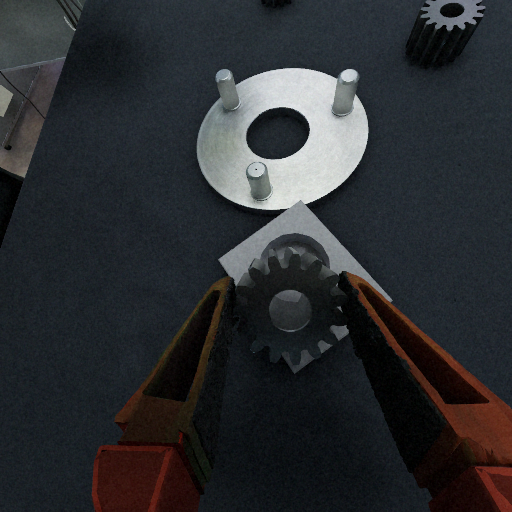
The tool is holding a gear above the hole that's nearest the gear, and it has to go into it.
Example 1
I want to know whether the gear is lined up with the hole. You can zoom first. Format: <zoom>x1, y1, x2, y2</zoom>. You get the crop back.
<zoom>180, 190, 430, 440</zoom>
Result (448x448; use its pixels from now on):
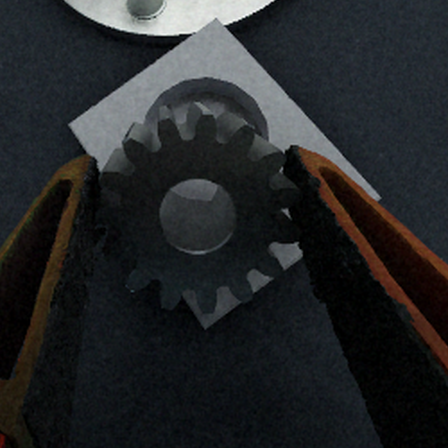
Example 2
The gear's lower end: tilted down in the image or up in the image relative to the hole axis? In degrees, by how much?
Up, 23 degrees
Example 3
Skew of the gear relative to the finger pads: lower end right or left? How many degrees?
0 degrees
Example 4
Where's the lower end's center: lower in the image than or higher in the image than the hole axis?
Lower
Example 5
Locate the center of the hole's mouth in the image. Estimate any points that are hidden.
(203, 136)
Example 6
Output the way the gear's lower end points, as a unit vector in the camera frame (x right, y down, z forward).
[0.05, -0.11, 0.99]
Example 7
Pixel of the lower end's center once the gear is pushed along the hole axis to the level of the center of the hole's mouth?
(192, 193)
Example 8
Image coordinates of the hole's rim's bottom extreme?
(206, 200)
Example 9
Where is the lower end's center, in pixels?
(188, 182)
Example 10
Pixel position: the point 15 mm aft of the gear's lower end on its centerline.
(192, 200)
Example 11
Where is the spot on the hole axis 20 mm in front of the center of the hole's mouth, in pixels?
(202, 120)
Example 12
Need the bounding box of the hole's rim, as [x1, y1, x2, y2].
[140, 78, 268, 200]
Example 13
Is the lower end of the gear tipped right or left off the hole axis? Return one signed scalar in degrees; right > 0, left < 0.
-6
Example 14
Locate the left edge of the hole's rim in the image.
(140, 138)
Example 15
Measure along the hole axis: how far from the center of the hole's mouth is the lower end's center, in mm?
Can't tell exactly when looking along the axis: roughly 20 to 36 mm. A look from the side would settle it.
